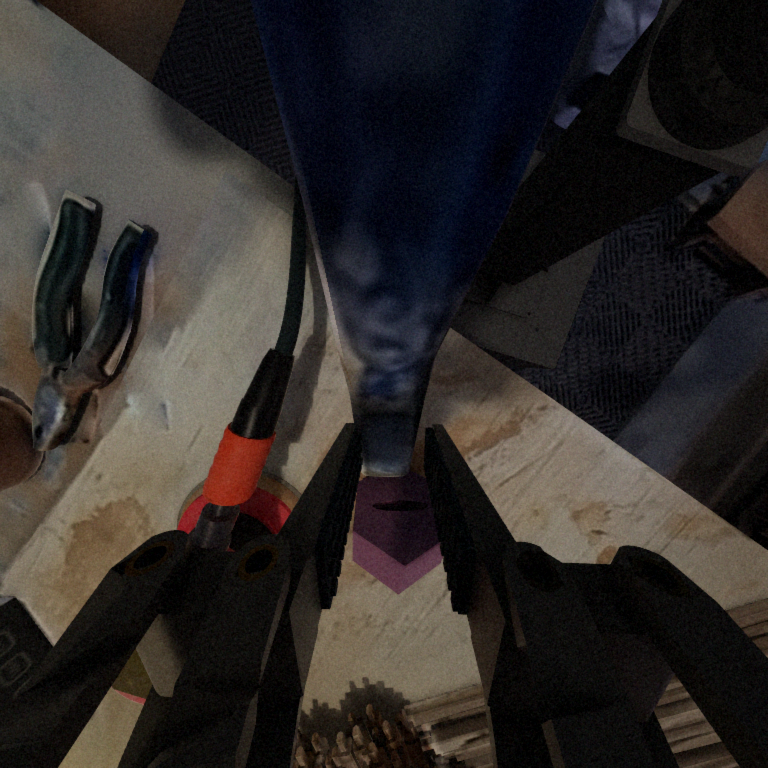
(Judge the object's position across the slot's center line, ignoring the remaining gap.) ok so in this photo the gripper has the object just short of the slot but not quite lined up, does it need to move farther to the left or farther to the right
farther to the right

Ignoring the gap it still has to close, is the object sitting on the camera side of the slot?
No

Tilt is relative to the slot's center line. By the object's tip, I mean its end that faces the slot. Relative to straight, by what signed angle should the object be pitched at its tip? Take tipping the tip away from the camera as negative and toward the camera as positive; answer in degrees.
+20°

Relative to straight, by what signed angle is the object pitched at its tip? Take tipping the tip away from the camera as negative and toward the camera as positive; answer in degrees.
-20°

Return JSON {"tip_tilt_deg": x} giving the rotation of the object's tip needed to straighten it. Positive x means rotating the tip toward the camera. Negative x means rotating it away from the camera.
{"tip_tilt_deg": 20}
